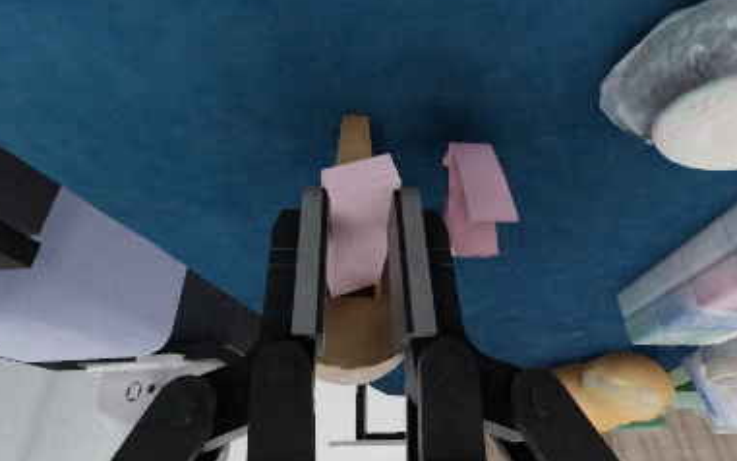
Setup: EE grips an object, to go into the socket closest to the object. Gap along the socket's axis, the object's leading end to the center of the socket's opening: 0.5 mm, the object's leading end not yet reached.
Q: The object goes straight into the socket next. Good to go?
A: No. Roll the object 19° clockwise, as seen from its rear end. Then slide it straight in.
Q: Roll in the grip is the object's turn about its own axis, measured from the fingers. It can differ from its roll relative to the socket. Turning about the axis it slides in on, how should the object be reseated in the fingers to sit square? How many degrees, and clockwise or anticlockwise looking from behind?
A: 17 degrees clockwise
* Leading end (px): (351, 276)
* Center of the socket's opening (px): (351, 277)
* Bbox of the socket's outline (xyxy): [320, 258, 380, 297]
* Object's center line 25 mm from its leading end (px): (354, 252)
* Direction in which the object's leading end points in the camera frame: [-0.07, 0.59, 0.80]
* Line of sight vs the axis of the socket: 19°
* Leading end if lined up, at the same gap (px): (351, 277)
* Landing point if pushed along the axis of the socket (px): (351, 276)
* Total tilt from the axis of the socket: 1°
